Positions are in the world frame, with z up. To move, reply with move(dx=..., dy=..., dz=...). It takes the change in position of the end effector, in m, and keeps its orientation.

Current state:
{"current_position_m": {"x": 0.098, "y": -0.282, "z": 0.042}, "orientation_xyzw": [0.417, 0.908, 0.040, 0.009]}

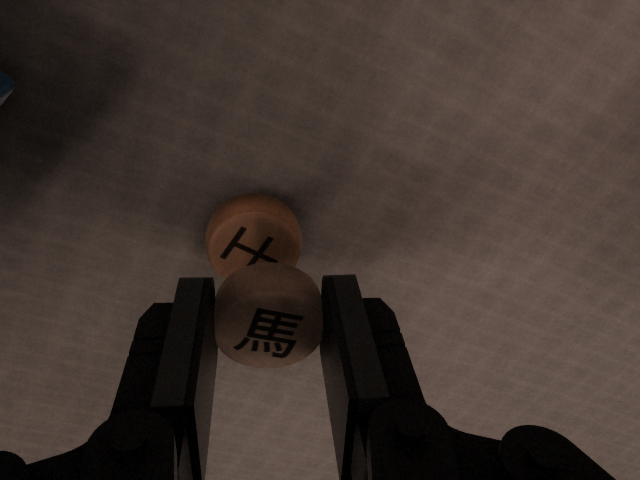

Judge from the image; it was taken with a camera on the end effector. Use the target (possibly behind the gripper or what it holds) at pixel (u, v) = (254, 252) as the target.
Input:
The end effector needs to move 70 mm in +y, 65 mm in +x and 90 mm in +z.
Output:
move(dx=0.065, dy=0.070, dz=0.090)
